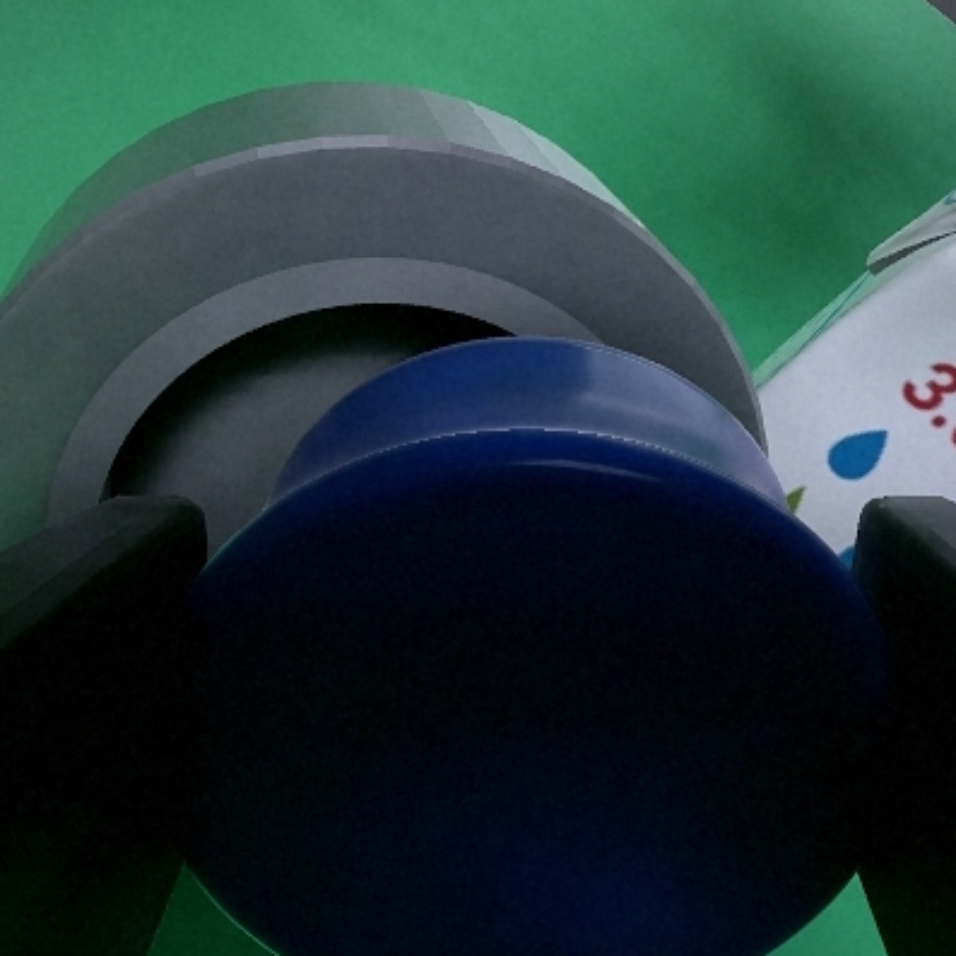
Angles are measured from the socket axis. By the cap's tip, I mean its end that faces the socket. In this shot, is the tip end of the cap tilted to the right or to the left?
It's tilted to the right.
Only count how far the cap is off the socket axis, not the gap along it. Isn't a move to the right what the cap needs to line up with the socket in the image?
No
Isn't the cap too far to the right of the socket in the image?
Yes
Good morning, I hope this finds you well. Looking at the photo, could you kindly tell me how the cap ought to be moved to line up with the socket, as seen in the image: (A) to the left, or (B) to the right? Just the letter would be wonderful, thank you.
A
